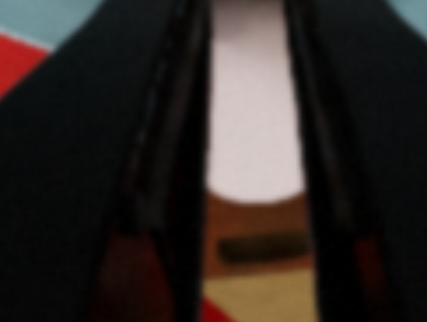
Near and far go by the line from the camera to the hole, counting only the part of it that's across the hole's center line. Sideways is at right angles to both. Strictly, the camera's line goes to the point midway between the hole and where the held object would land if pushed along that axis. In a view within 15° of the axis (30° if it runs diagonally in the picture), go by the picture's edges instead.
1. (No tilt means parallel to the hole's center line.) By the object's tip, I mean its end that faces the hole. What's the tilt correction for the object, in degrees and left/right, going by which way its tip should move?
11° right

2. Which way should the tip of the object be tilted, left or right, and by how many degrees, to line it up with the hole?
Right, 11 degrees

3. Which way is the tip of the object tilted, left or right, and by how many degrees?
Left, 11 degrees

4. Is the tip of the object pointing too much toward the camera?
No

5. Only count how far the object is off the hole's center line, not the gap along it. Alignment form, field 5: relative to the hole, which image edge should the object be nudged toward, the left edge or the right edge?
Left edge
